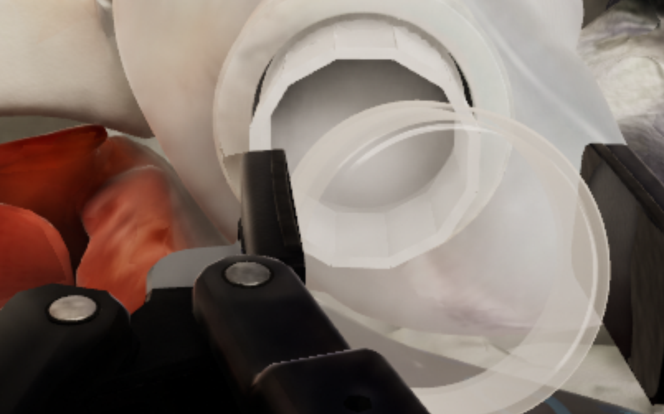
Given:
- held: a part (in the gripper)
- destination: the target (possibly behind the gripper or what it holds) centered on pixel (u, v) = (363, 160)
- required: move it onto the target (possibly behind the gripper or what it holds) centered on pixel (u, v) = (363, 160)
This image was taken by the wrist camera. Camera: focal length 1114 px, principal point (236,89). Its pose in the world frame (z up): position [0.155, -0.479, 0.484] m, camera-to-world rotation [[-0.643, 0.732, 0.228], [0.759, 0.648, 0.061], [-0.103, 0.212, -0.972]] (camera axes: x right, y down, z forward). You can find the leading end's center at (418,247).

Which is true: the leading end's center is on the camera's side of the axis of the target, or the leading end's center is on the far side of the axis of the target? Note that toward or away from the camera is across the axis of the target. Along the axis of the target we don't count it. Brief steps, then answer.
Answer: Leading end at (418,247), target at (363,160)
Gap along the axis ≈ 16.4 mm
Pushed straight on, it lands at (413,213)
Its miss has a component of 57.3 px away from the camera
Scale that way ≈ 5.61 px/mm
Offset = 57.3 / 5.61 = 10.2 mm
Final answer: Far side
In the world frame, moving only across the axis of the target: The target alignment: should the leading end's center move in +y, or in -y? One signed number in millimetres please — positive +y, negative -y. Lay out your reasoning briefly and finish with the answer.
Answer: Move right ≈ -7.4 mm, along [-0.74, 0.68, 0.00]
Move away from the camera ≈ -10.2 mm, along [0.68, 0.74, 0.00]
y: -7.4 × 0.68 + -10.2 × 0.74 = -12.6 mm
Final answer: -12.6
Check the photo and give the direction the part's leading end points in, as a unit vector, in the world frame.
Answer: [0.26, 0.06, -0.96]
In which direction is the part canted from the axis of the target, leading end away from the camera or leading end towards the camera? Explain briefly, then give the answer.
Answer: Leading end at (418,247)
20 mm back along its center line: (444,264)
If it were straight, that would be at (426,297)
The difference has a component of 29.8 px towards the camera
At about 6.76 px/mm, that's 29.8 / 6.76 = 4.4 mm
Its tail end leans asin(4.4 / 20) = 13° that way, so its leading end points away from the camera
Final answer: Away
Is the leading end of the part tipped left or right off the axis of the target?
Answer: Left
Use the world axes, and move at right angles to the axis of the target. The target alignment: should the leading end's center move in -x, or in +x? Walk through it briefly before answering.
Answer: Move right ≈ -7.4 mm, along [-0.74, 0.68, 0.00]
Move away from the camera ≈ -10.2 mm, along [0.68, 0.74, 0.00]
x: -7.4 × -0.74 + -10.2 × 0.68 = -1.5 mm
Final answer: -x
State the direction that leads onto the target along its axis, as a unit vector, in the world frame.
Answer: [0.00, 0.00, -1.00]
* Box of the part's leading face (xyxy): [274, 101, 563, 393]
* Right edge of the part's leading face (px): (564,232)
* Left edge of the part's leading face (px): (272,262)
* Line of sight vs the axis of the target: 16°
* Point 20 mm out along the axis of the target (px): (364,196)
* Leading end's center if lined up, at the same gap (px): (364,189)
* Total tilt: 15°
